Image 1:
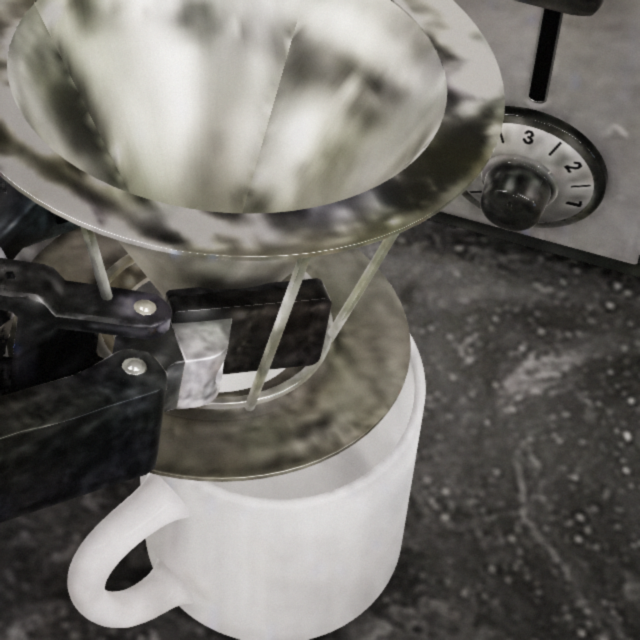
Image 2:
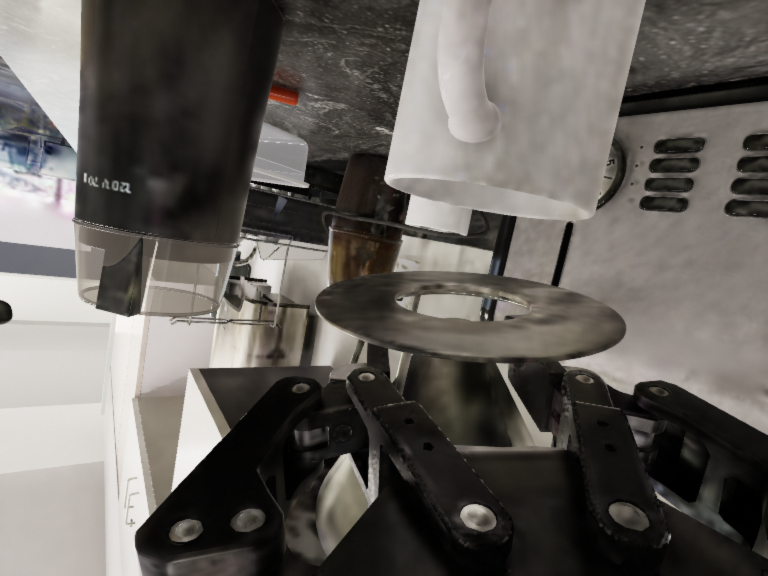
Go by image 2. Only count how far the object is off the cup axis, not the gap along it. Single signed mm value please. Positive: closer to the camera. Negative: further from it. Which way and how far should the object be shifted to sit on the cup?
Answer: -20.9
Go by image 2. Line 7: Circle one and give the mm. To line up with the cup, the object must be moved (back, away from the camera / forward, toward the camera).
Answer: Back, away from the camera, 20.9 mm
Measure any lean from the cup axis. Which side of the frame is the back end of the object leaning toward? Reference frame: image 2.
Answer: Right
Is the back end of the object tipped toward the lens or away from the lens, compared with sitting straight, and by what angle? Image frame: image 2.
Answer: Away from the lens, 9°
